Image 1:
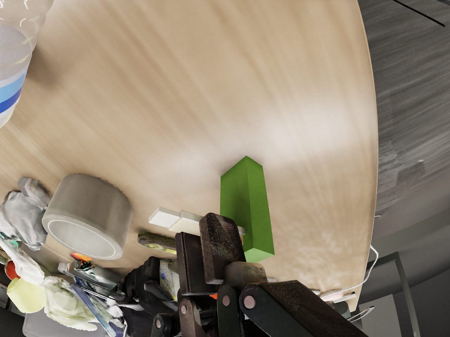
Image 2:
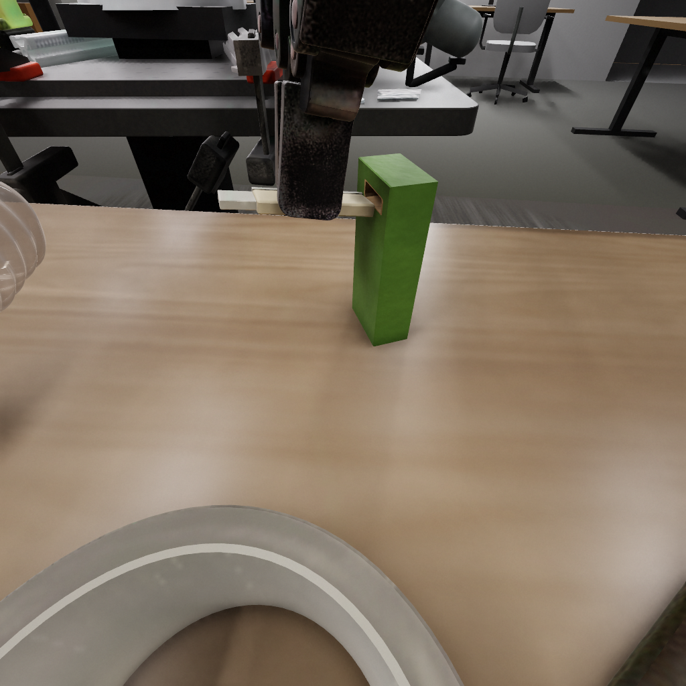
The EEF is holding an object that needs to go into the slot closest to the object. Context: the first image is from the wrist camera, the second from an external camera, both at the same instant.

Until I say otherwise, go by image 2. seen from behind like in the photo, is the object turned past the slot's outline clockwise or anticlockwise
anticlockwise
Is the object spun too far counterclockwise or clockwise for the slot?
Counterclockwise
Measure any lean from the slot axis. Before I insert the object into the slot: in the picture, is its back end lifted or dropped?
Lifted
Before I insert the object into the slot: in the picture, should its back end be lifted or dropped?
Dropped
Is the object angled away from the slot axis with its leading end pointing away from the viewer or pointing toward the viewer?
away
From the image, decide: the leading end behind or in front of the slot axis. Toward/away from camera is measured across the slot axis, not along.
behind
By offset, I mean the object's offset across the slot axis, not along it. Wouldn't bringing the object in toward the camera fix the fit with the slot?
Yes
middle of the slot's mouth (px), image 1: (232, 244)
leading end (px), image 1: (236, 236)
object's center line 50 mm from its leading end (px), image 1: (163, 217)
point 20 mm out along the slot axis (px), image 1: (206, 235)
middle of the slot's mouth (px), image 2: (372, 196)
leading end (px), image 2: (367, 204)
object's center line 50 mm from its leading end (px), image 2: (235, 199)
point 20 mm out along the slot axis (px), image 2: (321, 203)
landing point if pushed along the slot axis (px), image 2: (368, 204)
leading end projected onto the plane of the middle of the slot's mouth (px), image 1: (236, 236)
